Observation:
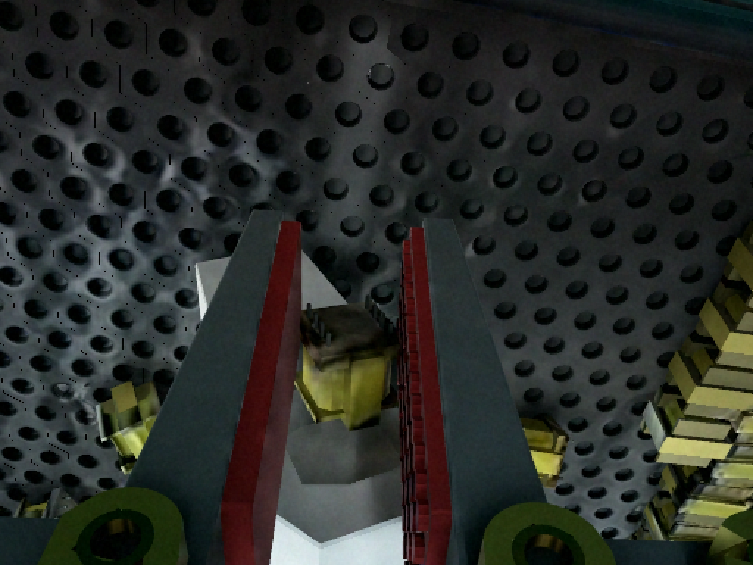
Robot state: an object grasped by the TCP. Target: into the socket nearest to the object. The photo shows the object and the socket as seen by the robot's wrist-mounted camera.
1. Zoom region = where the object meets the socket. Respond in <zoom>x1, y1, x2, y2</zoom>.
<zoom>230, 245, 550, 565</zoom>
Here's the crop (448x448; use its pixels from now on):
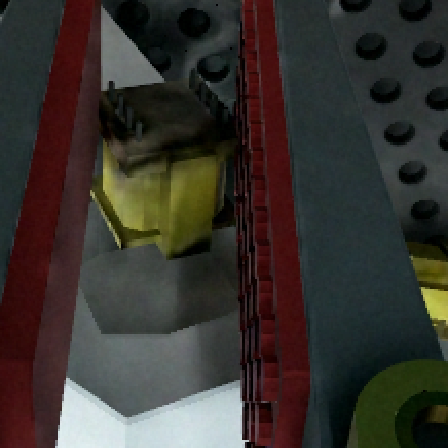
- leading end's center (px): (161, 213)
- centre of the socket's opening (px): (159, 253)
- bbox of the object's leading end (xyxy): [89, 171, 237, 260]
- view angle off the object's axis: 55°
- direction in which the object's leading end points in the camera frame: [-0.06, 0.89, 0.45]
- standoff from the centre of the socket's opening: 1.3 mm
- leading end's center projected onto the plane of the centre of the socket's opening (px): (161, 221)
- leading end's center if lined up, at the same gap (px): (159, 245)
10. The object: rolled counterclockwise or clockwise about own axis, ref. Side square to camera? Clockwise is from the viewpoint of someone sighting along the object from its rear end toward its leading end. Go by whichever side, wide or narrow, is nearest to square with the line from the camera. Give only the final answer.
counterclockwise
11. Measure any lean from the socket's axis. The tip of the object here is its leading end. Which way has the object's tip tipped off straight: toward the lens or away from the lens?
Toward the lens, by 8°.
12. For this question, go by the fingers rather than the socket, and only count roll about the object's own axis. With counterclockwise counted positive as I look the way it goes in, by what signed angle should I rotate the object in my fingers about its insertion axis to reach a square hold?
-22°
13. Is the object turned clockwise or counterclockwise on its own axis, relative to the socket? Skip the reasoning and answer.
clockwise
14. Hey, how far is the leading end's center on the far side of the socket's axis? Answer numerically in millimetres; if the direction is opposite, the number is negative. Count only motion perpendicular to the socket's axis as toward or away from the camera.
5.4
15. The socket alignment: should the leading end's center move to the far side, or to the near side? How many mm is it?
5.4 mm to the near side
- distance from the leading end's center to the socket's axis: 5.4 mm
